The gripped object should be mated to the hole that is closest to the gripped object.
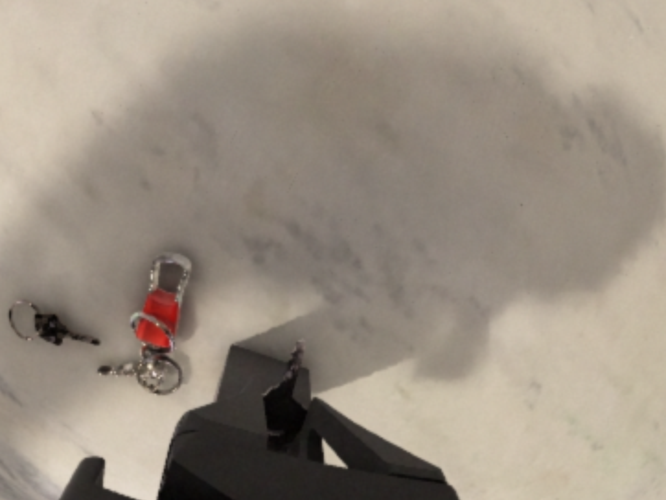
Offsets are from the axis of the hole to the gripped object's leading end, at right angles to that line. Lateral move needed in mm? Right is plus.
-2.7 mm

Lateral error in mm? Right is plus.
2.7 mm

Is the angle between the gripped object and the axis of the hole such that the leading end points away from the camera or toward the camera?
toward
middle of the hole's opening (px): (260, 442)
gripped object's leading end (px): (268, 441)
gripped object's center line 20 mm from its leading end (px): (282, 398)
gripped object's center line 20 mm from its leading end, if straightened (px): (284, 407)
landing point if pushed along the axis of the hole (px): (266, 444)
